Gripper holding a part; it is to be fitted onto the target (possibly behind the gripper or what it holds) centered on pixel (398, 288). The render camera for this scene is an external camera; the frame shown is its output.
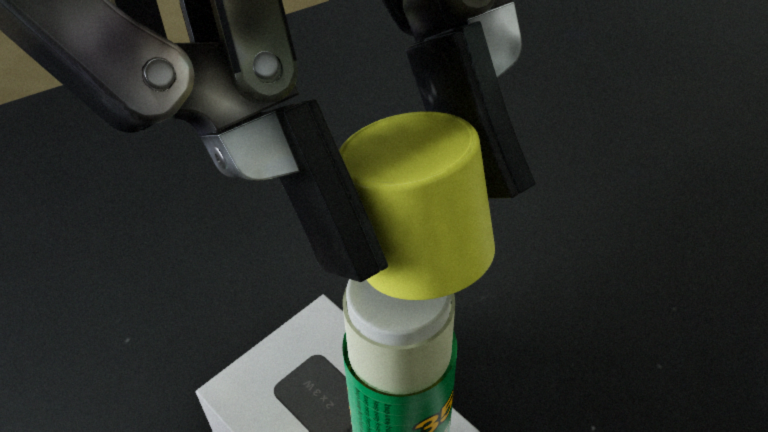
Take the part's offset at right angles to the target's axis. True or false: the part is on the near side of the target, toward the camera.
False
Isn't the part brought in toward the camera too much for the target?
No
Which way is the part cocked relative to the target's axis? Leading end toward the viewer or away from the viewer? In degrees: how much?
12° toward
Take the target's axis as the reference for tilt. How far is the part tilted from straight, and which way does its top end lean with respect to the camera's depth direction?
12 degrees, top end away from the camera
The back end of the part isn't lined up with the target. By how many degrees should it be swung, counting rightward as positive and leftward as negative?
+10°
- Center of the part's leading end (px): (427, 254)
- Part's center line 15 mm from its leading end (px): (416, 201)
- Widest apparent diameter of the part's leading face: 134 px
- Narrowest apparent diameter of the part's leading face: 83 px
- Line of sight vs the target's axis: 36°
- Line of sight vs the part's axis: 52°
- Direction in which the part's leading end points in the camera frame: [0.19, 0.80, 0.57]
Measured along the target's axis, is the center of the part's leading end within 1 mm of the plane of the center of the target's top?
No
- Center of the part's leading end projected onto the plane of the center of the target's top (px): (427, 281)
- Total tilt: 16°
